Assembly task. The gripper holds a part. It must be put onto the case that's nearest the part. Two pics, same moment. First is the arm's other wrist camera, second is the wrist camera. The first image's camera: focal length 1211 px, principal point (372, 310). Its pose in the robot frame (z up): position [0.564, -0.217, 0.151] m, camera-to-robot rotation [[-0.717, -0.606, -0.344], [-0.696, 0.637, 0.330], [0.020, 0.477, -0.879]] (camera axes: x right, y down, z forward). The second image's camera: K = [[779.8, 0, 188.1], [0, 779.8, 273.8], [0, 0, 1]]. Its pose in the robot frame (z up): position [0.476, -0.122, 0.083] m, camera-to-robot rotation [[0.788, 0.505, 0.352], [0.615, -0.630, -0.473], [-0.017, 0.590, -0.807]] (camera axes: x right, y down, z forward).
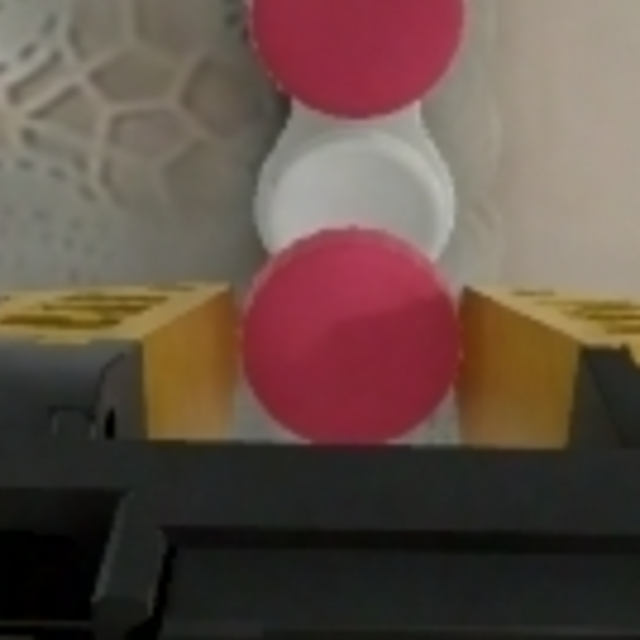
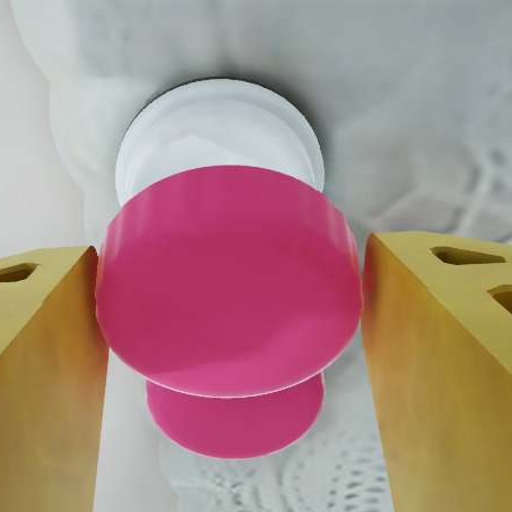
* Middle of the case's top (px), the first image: (355, 225)
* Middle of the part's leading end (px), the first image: (350, 329)
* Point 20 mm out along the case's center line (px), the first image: (356, 288)
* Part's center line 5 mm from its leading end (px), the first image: (350, 343)
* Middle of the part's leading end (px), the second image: (227, 266)
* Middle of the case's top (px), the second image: (219, 203)
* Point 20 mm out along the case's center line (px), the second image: (222, 291)
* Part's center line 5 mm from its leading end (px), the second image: (228, 298)
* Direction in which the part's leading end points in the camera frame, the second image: [0.01, -0.70, 0.71]
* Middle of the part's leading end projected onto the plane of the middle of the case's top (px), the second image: (223, 171)
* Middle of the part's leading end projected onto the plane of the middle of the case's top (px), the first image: (349, 256)
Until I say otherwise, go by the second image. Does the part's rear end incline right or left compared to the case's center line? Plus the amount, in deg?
0°
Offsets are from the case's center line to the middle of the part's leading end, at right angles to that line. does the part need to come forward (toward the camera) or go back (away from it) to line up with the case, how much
back, 5.0 mm
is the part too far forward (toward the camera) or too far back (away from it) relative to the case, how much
too far forward, 5.0 mm
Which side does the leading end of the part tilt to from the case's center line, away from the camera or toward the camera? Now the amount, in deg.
8° toward
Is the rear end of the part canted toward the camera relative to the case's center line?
No
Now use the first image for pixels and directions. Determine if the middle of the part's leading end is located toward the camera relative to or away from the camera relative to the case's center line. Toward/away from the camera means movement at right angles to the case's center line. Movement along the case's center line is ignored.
Away
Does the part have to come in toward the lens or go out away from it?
in
